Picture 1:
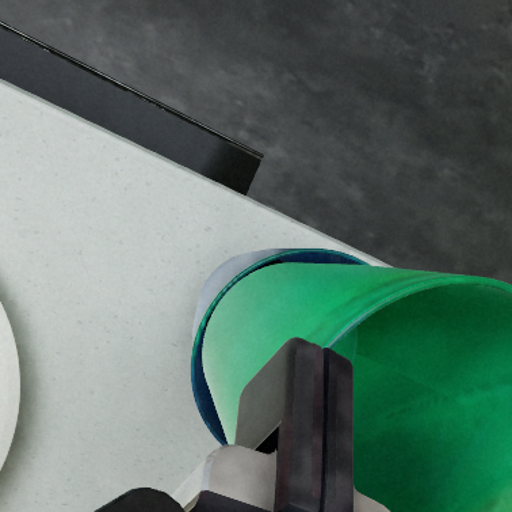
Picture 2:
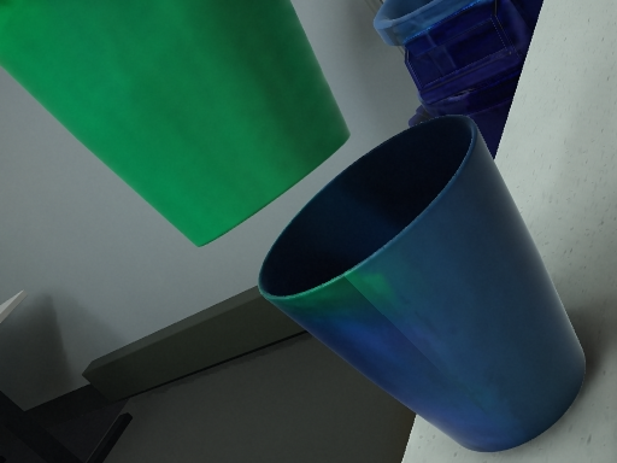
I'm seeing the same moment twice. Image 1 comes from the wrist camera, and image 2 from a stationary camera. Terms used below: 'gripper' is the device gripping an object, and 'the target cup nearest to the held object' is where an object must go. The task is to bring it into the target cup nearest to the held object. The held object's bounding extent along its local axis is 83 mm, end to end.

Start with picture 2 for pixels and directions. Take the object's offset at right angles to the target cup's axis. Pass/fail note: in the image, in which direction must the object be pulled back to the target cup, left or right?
Right

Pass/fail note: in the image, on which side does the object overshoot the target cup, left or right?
Left

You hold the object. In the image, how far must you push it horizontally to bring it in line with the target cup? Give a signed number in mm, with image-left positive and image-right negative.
-16.4 mm

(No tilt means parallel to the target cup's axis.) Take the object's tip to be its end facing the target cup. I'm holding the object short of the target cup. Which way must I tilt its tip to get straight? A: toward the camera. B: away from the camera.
B

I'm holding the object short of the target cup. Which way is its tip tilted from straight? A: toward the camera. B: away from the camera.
A

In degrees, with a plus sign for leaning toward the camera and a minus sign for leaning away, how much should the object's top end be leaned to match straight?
+9°

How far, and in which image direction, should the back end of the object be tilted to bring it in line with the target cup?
4° to the left

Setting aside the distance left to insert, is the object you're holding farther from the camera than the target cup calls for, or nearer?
Nearer
